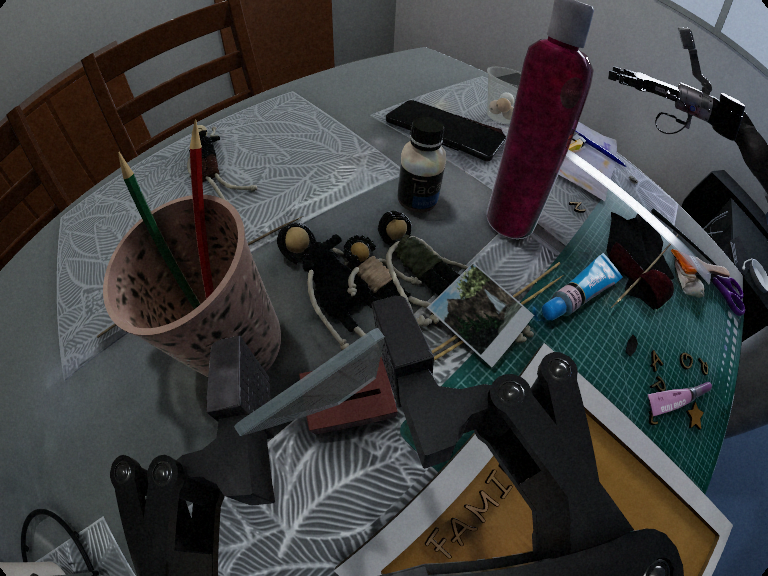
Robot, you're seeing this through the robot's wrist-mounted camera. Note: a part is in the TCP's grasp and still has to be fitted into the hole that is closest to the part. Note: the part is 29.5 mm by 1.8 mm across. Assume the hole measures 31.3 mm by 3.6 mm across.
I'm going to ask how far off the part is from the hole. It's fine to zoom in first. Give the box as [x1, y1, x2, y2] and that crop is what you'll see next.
[260, 270, 420, 430]
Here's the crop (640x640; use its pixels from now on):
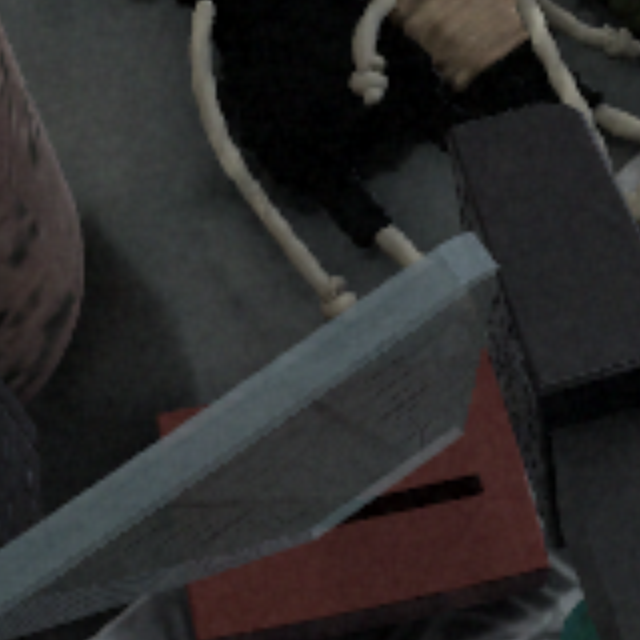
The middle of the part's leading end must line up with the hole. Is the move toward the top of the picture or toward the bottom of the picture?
down
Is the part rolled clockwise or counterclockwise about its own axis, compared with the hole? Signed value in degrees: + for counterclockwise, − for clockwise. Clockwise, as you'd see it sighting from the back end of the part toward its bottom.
+22.9
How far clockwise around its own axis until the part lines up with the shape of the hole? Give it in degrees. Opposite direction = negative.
+22.9
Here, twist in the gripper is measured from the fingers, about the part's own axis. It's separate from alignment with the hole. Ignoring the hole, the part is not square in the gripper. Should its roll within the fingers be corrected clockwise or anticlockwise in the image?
Clockwise
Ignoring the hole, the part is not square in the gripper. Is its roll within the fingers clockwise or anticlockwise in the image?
Anticlockwise
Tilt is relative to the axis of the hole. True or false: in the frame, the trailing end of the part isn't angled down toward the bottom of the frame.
False
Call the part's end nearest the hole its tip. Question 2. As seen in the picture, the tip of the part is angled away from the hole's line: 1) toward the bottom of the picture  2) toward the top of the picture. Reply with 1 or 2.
2
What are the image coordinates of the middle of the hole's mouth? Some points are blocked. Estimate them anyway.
[390, 503]
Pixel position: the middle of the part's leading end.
[387, 482]
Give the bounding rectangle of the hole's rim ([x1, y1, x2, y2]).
[295, 472, 484, 533]
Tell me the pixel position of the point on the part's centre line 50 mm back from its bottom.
[367, 480]
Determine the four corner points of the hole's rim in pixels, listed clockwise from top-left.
[295, 512], [479, 472], [484, 493], [300, 533]
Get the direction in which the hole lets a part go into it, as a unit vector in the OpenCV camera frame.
[-0.03, 0.52, 0.86]
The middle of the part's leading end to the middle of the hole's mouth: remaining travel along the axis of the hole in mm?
Can't tell exactly when looking along the axis: about 0 to 21 mm. A side view would help.
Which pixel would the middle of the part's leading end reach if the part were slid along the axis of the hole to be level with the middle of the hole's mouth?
[388, 489]
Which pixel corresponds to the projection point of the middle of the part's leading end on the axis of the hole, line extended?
[388, 496]
